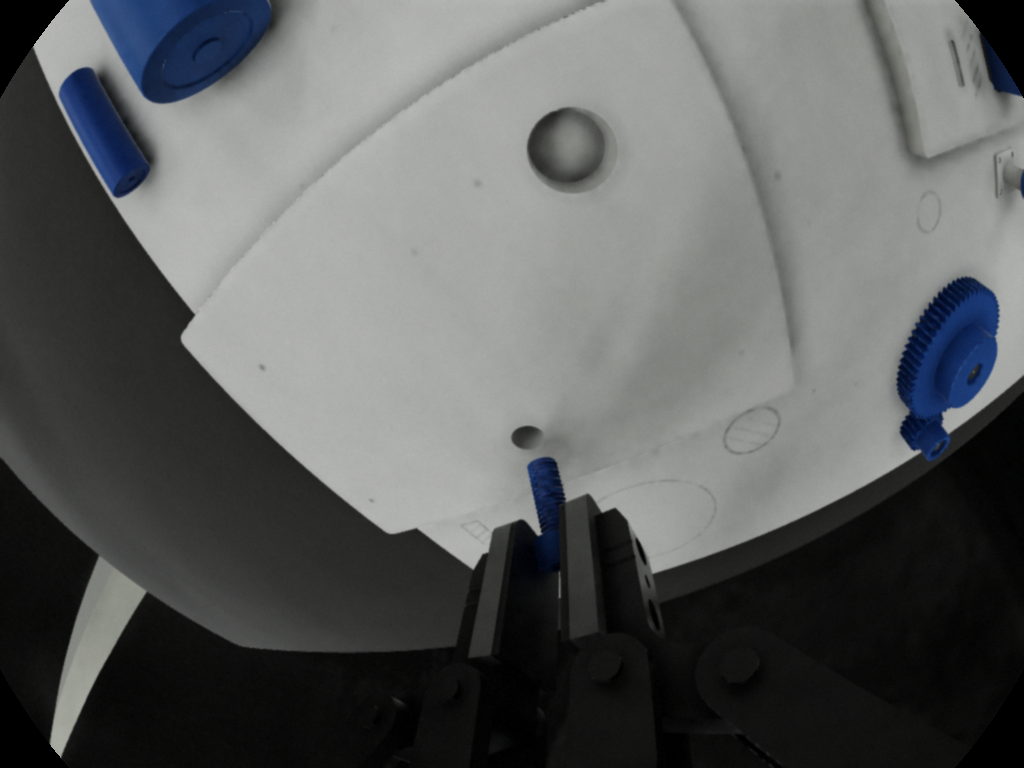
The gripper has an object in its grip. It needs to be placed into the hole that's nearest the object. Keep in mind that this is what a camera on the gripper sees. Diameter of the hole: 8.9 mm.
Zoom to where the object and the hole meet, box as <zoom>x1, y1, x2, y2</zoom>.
<zoom>430, 390, 620, 580</zoom>
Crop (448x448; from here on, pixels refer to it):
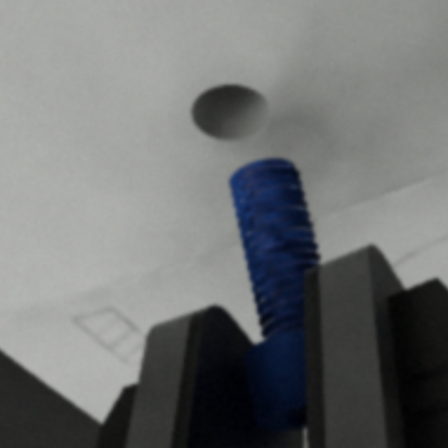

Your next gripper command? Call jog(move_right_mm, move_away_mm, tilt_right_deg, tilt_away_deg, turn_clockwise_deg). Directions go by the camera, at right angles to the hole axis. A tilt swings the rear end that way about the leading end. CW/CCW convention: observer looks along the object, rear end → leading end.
jog(-3.7, -1.9, -11, -15, 0)
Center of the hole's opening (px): (231, 114)
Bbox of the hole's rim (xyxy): [192, 86, 269, 140]
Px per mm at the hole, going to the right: 8.6
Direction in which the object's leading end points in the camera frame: [-0.16, -0.77, 0.61]
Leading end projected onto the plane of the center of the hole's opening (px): (262, 125)
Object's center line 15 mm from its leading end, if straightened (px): (265, 285)
